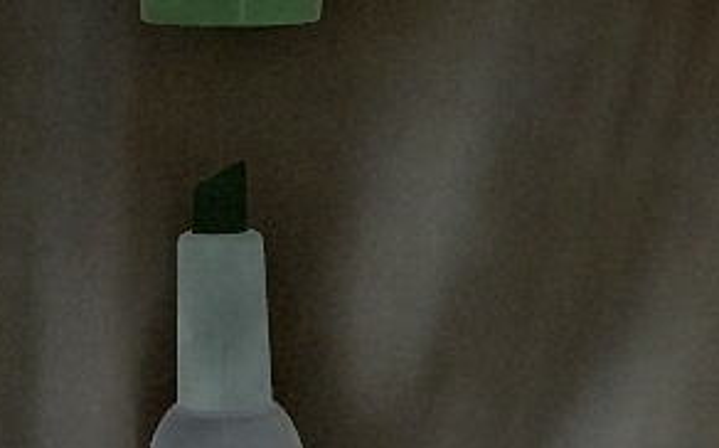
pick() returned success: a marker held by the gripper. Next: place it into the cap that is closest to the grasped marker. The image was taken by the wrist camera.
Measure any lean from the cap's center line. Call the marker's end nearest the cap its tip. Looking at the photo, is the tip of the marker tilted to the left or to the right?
To the left.
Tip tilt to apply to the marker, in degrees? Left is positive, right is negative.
-2°
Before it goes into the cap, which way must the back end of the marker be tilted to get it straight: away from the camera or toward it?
The back end must be tilted 6° away from the camera.
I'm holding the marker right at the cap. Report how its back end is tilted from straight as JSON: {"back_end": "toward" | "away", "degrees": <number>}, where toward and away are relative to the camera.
{"back_end": "toward", "degrees": 6}
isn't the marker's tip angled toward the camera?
no
